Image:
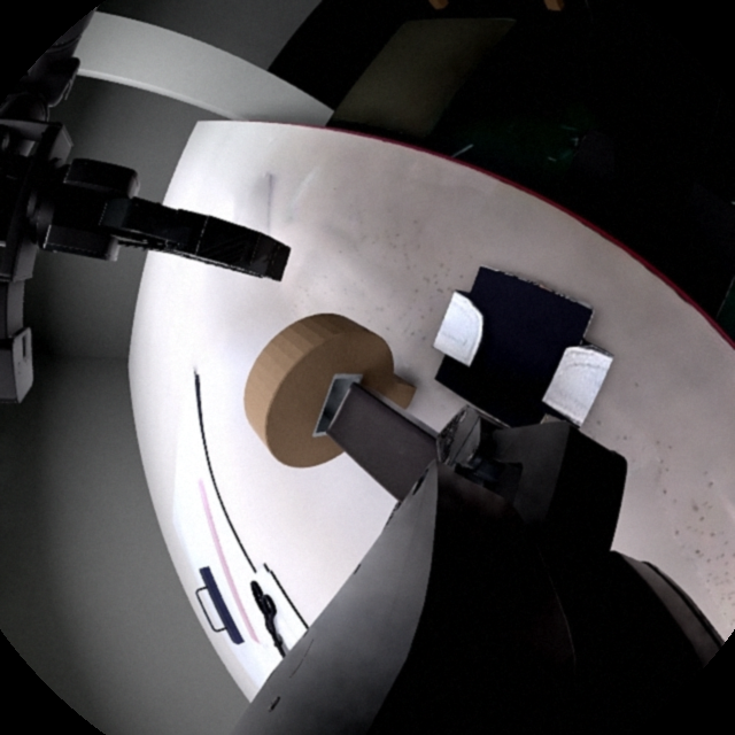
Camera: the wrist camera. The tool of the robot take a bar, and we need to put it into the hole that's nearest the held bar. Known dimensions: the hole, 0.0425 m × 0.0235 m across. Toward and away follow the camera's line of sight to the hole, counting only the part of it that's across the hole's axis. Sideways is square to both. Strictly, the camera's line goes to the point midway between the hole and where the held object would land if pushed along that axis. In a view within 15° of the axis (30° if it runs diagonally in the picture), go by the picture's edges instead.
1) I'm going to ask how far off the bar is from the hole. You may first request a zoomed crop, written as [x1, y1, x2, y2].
[290, 330, 480, 520]
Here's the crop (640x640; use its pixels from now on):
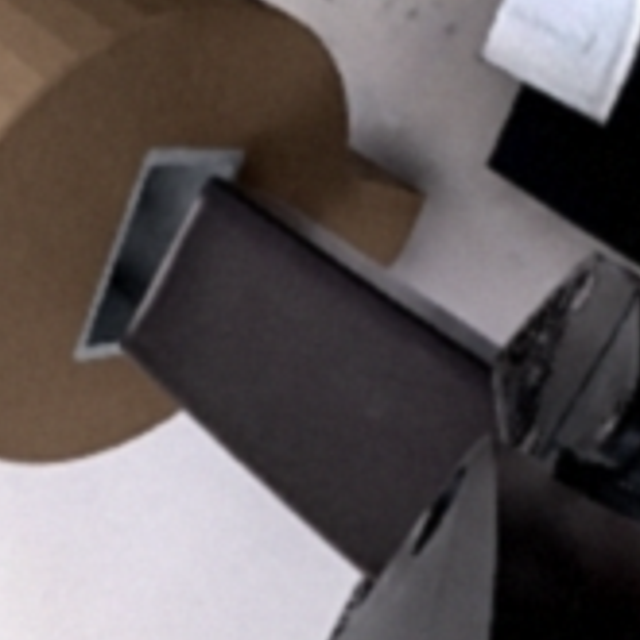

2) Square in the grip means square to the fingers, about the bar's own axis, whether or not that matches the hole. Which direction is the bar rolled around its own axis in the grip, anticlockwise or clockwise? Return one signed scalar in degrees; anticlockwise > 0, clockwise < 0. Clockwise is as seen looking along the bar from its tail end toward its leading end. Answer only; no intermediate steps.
0

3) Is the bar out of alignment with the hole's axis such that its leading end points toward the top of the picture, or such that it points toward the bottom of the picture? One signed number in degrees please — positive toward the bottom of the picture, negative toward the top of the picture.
0

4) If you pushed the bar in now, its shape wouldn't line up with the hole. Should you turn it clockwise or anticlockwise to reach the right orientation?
Turn it anticlockwise.

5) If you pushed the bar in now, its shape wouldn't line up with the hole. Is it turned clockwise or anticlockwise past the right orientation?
It's turned clockwise past it.

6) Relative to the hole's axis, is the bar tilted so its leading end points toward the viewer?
no

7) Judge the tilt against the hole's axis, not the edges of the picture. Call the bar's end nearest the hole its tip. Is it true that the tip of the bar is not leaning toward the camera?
Yes

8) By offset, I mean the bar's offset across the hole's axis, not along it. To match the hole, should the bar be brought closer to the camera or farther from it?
Closer

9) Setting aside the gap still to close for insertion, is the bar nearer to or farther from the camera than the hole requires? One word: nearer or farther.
farther

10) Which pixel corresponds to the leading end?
(198, 270)

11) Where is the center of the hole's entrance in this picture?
(159, 256)

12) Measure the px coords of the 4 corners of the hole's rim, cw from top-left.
(150, 164), (235, 164), (166, 334), (83, 347)

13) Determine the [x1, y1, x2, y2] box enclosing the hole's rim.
[83, 164, 235, 347]

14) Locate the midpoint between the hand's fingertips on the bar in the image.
(496, 497)

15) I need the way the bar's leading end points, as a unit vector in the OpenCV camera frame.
[-0.62, -0.39, 0.68]

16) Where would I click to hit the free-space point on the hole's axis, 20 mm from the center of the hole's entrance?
(223, 310)

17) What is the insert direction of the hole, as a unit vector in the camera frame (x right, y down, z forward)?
[-0.67, -0.45, 0.59]

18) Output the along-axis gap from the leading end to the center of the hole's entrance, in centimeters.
0.4 cm

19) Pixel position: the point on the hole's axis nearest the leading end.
(170, 266)

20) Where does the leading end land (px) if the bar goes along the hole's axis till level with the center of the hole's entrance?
(186, 260)
